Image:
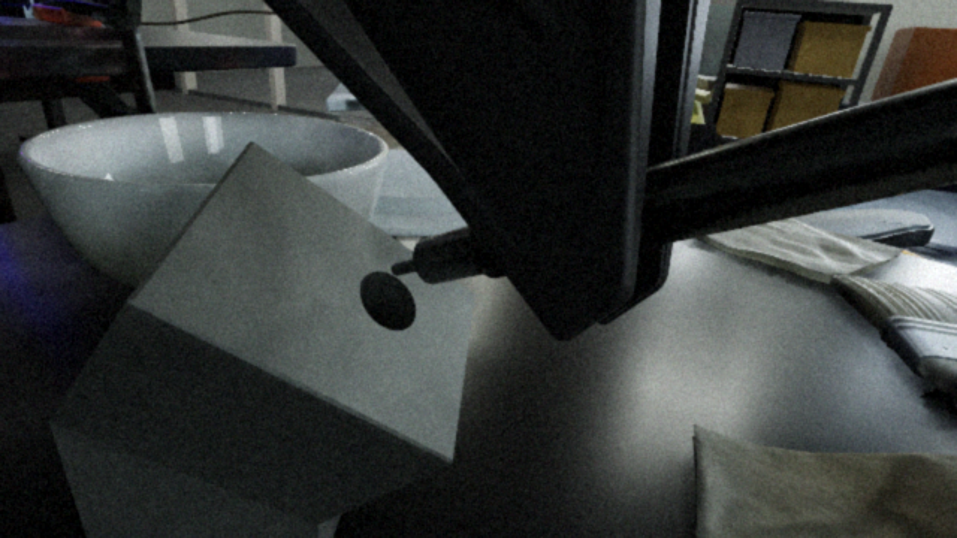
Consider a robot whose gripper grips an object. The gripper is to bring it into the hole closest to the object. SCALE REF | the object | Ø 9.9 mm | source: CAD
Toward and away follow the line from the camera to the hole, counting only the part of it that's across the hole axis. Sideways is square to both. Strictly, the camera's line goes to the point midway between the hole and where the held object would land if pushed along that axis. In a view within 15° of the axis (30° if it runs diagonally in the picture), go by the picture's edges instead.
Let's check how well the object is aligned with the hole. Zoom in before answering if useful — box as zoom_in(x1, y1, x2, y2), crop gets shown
zoom_in(300, 180, 500, 380)
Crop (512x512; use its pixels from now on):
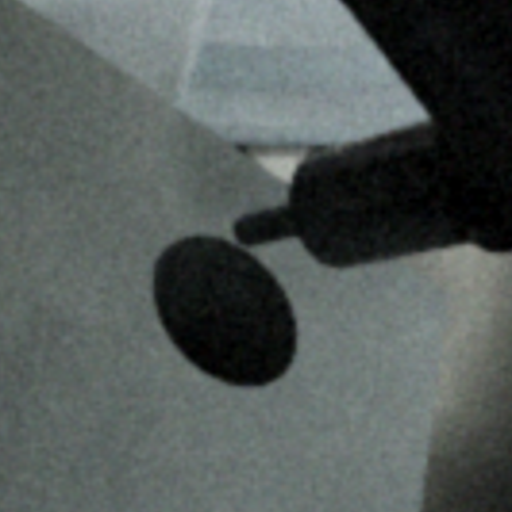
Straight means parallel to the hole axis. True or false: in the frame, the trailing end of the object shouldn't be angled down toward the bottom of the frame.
True
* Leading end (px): [238, 232]
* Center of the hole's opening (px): [227, 309]
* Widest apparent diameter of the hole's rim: 172 px
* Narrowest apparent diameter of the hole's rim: 120 px
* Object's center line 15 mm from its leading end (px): [398, 193]
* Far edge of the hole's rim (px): [270, 272]
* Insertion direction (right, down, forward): [-0.66, 0.49, 0.56]
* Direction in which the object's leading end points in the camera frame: [-0.77, 0.17, 0.62]
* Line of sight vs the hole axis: 46 degrees
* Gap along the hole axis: 5.9 mm
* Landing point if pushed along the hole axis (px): [191, 272]
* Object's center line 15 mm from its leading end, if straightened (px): [375, 117]
